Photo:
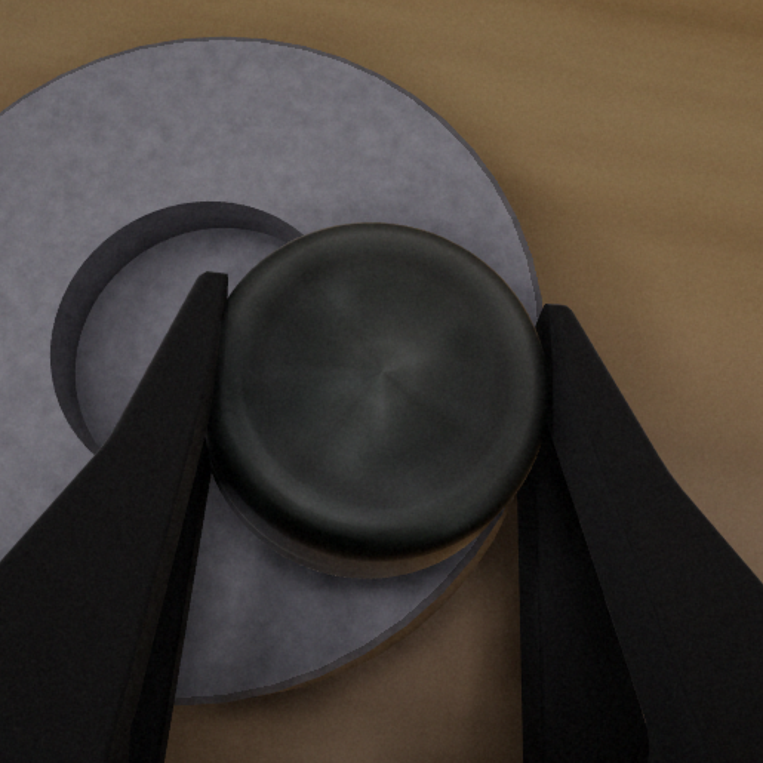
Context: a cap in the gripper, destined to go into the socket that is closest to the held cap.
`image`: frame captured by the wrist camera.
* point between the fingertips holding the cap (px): [383, 314]
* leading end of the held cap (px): [367, 415]
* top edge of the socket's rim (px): [209, 201]
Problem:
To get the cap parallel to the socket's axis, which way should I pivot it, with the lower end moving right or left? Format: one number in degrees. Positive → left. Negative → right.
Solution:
-10
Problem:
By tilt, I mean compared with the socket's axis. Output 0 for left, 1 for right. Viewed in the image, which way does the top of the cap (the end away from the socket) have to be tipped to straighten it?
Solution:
0
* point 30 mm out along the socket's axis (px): [143, 271]
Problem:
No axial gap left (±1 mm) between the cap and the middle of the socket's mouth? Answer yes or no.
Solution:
no
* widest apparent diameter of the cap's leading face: 323 px
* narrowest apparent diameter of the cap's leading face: 309 px
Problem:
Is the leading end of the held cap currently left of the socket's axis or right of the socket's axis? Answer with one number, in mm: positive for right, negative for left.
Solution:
25
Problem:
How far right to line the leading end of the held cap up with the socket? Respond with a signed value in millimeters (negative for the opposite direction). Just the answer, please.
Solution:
-25
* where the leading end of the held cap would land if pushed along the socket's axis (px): [373, 431]
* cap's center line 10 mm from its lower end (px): [375, 392]
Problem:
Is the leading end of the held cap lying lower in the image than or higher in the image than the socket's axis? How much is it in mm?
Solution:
13 mm lower
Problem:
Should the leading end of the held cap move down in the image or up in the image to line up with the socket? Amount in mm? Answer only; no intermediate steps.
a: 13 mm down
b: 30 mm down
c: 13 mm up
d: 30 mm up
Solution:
c
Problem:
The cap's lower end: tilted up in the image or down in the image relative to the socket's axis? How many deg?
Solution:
5° down
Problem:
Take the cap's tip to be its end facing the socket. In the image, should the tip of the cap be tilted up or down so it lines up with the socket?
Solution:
up
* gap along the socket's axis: 11 mm
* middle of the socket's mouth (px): [200, 340]
